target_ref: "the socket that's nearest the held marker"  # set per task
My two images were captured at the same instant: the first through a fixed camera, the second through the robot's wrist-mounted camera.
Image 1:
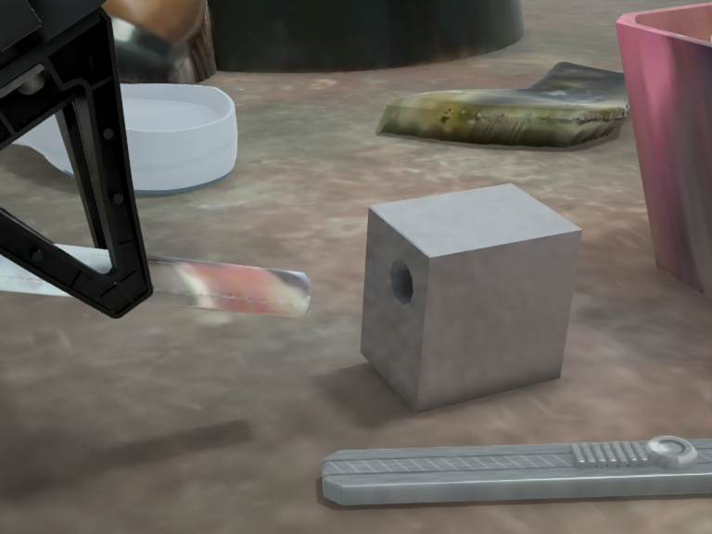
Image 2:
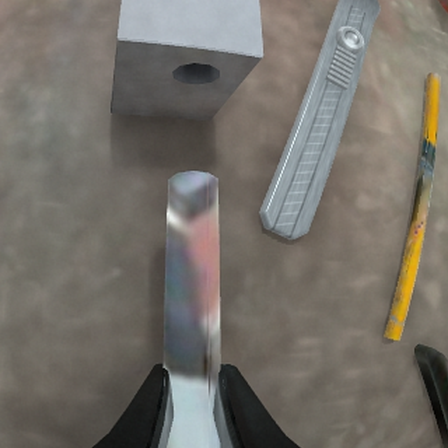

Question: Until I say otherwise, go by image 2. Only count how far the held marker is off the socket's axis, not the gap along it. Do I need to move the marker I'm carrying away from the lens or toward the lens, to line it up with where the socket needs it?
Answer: I need to move it away from the lens.
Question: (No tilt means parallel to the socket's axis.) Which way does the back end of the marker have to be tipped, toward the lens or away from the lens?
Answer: Away from the lens
